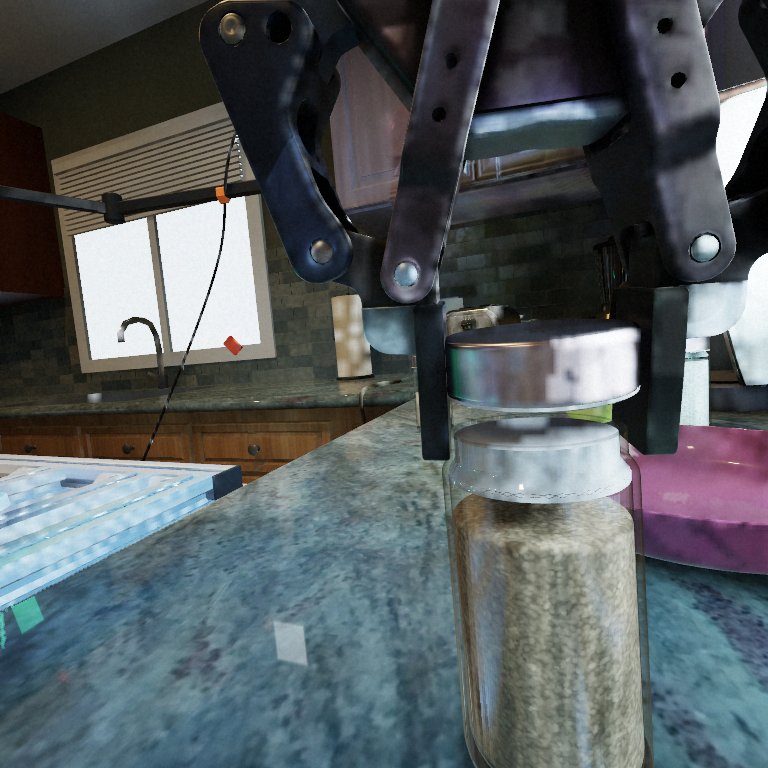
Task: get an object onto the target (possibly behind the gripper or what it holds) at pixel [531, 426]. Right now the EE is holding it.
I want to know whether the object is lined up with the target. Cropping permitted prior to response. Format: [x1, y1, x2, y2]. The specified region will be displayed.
[390, 210, 690, 510]
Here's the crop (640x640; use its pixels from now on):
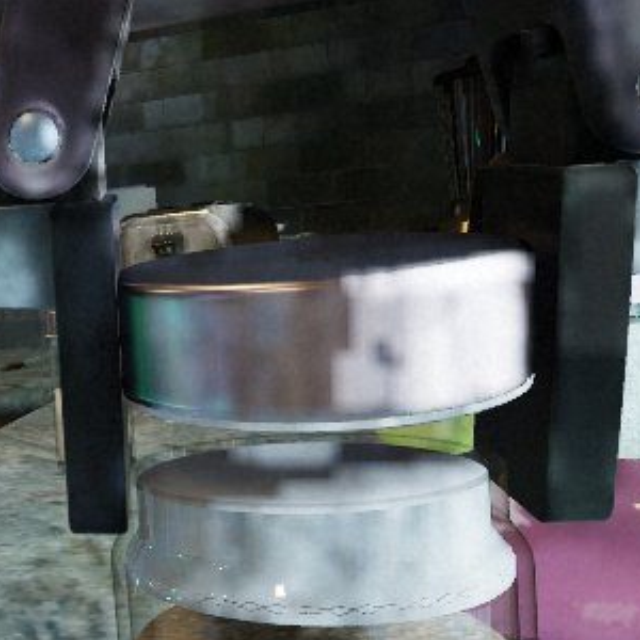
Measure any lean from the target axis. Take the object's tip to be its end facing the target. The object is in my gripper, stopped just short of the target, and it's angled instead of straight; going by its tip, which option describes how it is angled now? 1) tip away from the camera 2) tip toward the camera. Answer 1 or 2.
1
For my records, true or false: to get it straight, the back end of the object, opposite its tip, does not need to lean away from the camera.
False
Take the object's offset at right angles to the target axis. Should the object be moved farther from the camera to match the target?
No
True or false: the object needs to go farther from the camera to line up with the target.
False
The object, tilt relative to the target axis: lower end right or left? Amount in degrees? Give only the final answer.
0°
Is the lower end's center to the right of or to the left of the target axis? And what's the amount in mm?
right, 1 mm
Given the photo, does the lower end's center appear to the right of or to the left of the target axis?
right
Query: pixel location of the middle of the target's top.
(301, 462)
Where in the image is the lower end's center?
(310, 380)
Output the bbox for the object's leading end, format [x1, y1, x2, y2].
[117, 341, 534, 435]
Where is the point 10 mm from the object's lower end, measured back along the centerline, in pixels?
(306, 294)
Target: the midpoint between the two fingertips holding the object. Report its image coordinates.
(307, 518)
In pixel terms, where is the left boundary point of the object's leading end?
(118, 388)
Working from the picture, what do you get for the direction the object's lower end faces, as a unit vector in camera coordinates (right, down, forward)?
[0.11, 0.97, 0.19]
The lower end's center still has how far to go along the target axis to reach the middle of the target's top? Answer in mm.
9 mm
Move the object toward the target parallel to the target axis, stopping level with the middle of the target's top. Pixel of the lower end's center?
(314, 452)
